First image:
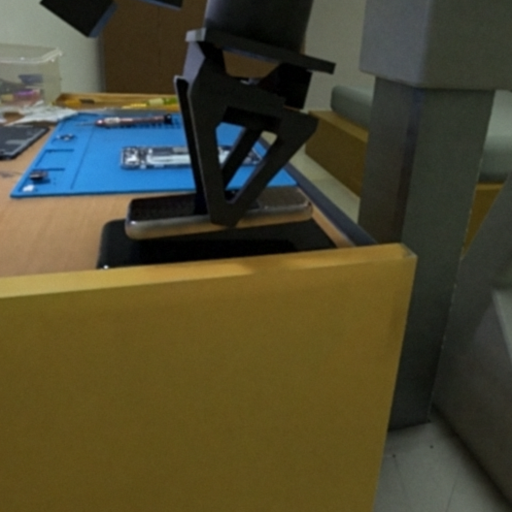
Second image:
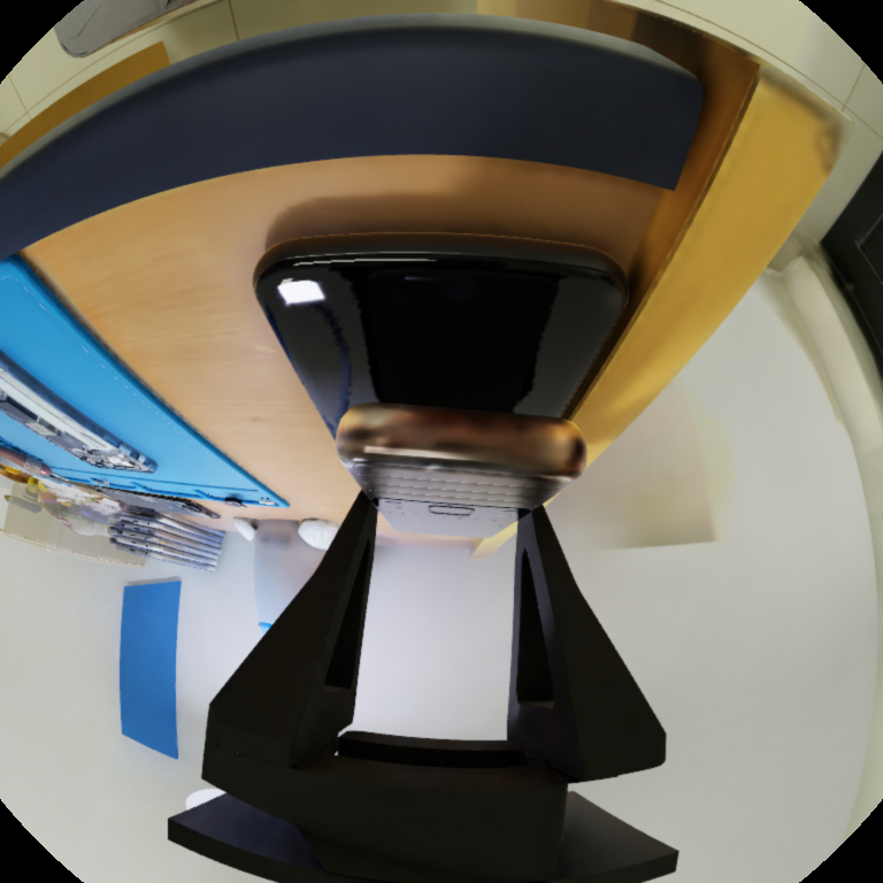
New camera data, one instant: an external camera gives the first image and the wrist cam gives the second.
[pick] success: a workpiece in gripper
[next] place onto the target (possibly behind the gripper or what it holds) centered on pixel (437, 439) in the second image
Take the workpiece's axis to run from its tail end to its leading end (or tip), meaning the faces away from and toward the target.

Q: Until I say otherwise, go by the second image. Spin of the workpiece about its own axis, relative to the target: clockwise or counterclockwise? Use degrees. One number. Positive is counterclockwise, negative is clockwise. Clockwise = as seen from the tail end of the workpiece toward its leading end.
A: -1

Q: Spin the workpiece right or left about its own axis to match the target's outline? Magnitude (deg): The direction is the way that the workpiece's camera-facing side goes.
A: Left, 1°

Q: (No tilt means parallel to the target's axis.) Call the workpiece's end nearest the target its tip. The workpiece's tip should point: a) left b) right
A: a

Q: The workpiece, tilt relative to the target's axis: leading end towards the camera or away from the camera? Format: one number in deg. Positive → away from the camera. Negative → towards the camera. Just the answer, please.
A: -3

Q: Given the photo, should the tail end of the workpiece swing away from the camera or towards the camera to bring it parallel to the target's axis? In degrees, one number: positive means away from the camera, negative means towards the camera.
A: -3

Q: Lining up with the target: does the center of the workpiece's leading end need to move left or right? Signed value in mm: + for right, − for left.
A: -4.5

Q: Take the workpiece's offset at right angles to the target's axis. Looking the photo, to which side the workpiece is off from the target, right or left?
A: Right
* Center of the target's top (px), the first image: (219, 233)
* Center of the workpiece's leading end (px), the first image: (221, 217)
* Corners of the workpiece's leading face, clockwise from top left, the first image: (130, 214), (294, 198), (314, 220), (128, 242)
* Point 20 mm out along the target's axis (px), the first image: (220, 204)
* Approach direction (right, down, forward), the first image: [-0.07, 0.95, 0.31]
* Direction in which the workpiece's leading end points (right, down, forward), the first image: [0.00, 0.96, 0.29]
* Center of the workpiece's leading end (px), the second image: (451, 480)
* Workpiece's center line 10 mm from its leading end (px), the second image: (448, 513)
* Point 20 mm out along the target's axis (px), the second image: (435, 503)
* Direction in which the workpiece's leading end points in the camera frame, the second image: [0.07, -0.94, 0.33]
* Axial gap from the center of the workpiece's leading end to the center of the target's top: 12.9 mm
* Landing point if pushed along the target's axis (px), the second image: (452, 440)
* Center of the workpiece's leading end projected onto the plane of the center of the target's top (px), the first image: (220, 236)

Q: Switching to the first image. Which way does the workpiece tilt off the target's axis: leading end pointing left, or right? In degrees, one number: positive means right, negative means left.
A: +4

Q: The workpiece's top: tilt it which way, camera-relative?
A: Toward the camera.

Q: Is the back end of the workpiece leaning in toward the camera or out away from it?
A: away
